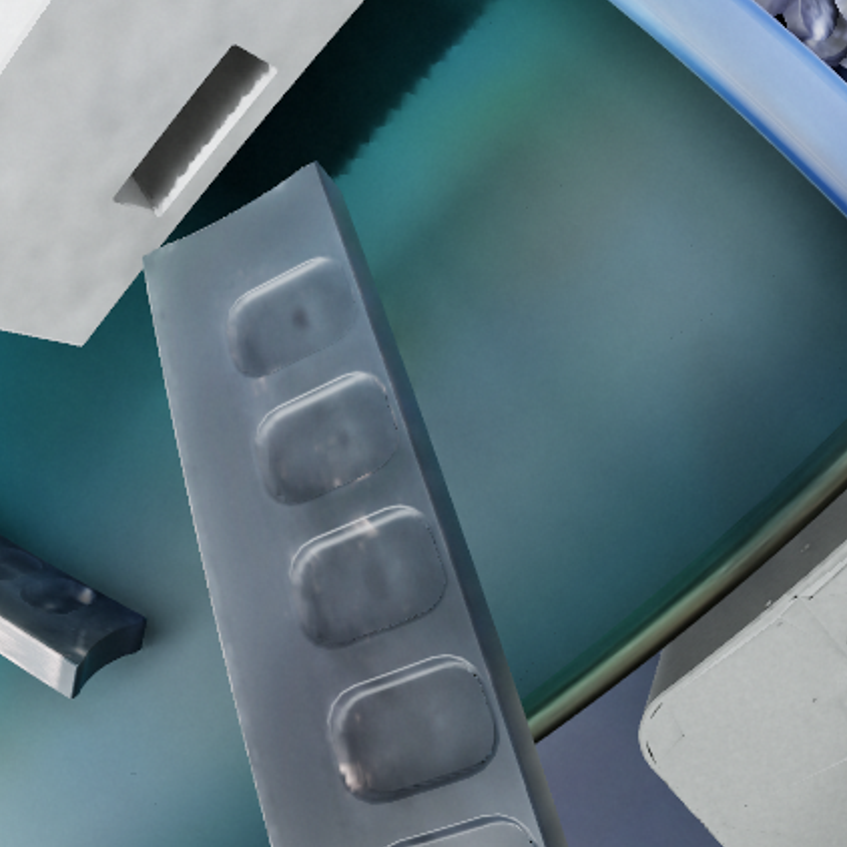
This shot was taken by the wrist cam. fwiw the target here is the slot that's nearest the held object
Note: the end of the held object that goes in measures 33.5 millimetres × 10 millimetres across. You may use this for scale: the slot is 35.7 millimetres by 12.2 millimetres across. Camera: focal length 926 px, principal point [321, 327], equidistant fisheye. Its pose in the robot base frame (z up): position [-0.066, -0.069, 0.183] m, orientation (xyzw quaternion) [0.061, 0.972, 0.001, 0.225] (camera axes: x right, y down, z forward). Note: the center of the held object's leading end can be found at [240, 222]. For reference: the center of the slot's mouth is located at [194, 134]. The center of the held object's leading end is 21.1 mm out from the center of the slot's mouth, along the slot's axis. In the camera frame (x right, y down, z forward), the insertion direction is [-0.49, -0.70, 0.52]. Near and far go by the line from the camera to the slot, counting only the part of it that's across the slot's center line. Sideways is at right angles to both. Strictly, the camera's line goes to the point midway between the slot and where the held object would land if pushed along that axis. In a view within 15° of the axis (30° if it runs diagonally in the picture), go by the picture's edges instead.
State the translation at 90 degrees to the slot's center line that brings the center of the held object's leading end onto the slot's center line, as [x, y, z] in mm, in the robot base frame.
[-2.1, -1.9, 0.8]
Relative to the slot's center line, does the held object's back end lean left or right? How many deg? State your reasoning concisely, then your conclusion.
Leading end at [240, 222]
50 mm back along its center line: [317, 501]
If it were straight, that would be at [405, 459]
The difference has a component of 96.1 px left
At about 7.37 px/mm, that's 96.1 / 7.37 = 13.0 mm
Its back end leans asin(13.0 / 50) = 15° that way, so its leading end points right
Answer: Left, 15°
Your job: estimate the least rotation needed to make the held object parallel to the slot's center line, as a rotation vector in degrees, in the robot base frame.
[-4, -7, 13]
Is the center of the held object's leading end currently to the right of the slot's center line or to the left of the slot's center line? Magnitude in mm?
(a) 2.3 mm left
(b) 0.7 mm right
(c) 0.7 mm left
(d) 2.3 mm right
a
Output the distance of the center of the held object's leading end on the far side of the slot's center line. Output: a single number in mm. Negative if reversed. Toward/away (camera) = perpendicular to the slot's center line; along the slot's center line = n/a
1.8
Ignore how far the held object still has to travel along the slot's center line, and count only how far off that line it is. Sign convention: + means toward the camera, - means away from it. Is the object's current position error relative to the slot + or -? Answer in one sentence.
The error is -.
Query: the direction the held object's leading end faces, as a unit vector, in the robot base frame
[0.36, -0.85, -0.38]
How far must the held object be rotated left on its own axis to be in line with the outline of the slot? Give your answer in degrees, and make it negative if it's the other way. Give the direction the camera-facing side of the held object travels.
15
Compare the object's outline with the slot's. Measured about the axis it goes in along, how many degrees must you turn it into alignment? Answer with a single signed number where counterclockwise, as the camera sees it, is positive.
+15 degrees
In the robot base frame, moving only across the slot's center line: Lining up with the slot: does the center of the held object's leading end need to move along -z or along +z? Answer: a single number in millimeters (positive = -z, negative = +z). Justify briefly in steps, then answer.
Move right ≈ 2.3 mm, along [-0.80, -0.47, -0.37]
Move to the far side ≈ -1.8 mm, along [0.16, 0.43, -0.89]
z: 2.3 × -0.37 + -1.8 × -0.89 = 0.8 mm
Answer: -0.8
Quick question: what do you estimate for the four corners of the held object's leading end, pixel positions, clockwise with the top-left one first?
[139, 255], [315, 158], [342, 190], [172, 281]
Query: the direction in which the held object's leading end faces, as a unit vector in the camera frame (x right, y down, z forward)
[-0.25, -0.81, 0.53]
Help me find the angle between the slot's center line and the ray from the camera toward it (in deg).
44°
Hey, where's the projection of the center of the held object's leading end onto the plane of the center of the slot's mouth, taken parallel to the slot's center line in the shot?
[187, 148]
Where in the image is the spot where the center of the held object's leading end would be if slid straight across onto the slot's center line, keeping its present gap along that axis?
[247, 209]
